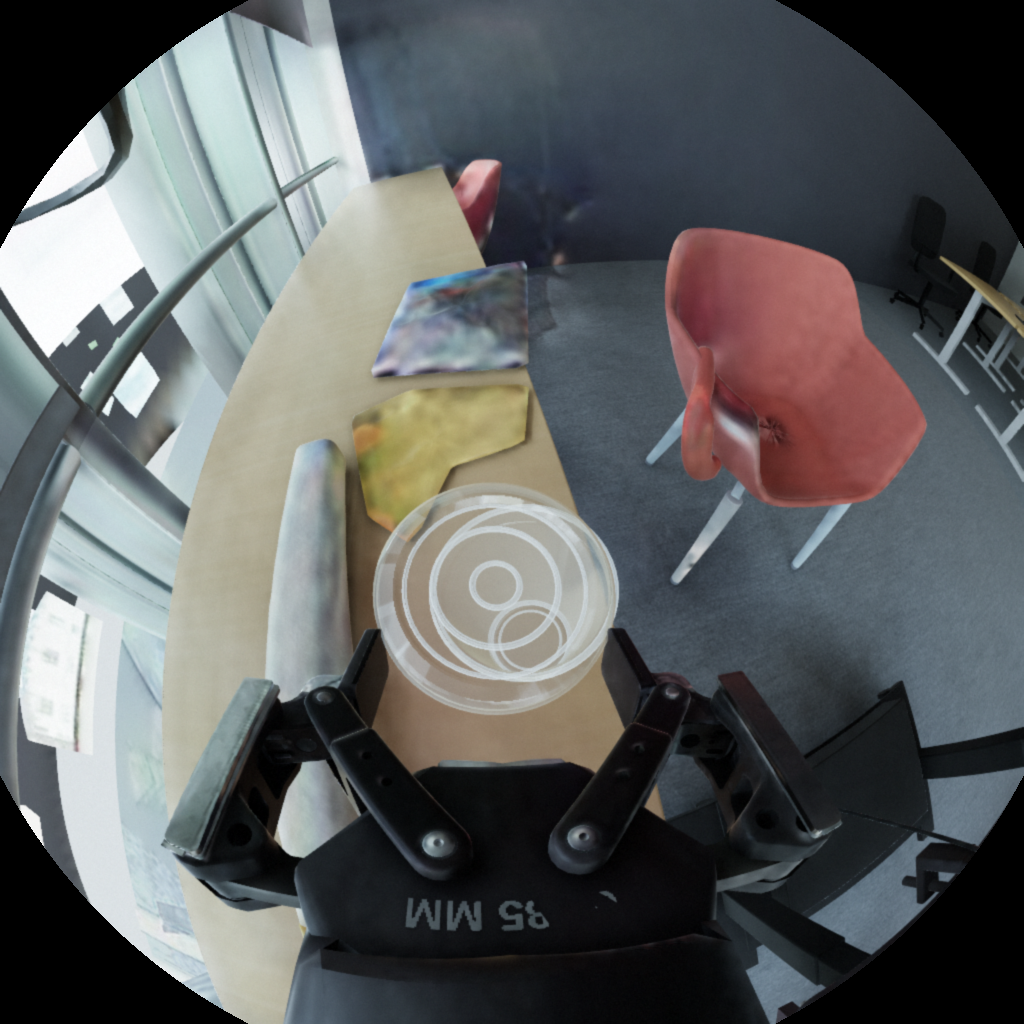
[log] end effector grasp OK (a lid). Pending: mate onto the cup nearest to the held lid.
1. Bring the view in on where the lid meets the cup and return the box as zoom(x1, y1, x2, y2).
zoom(300, 500, 660, 860)
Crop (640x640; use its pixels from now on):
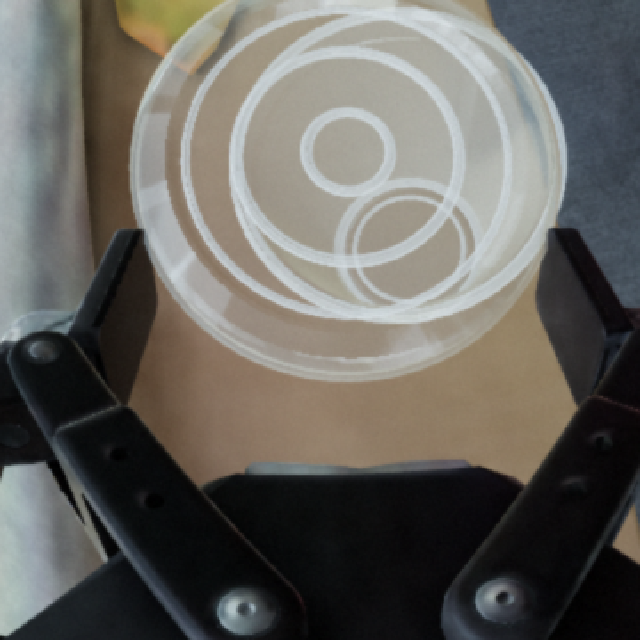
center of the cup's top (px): (395, 151)
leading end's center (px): (346, 163)
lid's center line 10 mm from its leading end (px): (349, 147)
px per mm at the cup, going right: 3.7
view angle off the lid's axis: 19°
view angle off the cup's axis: 21°
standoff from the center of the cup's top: 30.6 mm
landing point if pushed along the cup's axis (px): (360, 201)

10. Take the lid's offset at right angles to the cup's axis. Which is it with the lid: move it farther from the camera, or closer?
Move it farther from the camera, 11.8 mm.

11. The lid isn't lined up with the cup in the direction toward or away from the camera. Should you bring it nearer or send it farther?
Farther

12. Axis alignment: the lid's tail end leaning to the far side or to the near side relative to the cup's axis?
near side

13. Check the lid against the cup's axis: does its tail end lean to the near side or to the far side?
near side

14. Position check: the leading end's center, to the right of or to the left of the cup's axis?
left

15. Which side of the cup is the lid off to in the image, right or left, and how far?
Left, 12.2 mm
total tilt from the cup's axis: 10°
